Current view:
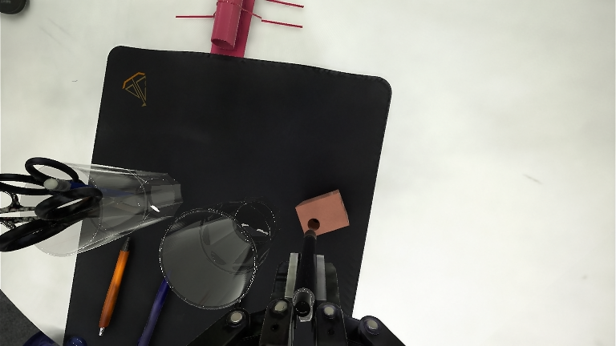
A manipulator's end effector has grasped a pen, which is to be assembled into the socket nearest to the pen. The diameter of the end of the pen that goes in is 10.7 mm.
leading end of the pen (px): (310, 230)
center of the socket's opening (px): (313, 224)
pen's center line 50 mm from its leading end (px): (309, 246)
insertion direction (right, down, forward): [0.13, 0.00, 0.99]
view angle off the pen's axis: 14°

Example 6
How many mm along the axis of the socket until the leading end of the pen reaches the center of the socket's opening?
Can't tell exactly from nearly end-on: roughly 0 to 18 mm. A side view would help.
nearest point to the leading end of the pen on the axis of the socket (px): (312, 226)
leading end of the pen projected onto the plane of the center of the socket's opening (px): (311, 228)

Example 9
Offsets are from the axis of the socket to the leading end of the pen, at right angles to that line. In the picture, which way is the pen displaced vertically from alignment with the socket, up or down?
Down

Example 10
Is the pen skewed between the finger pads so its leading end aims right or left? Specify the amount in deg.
right, 1°

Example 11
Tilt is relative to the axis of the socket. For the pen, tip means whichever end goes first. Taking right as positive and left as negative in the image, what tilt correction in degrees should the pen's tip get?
5°
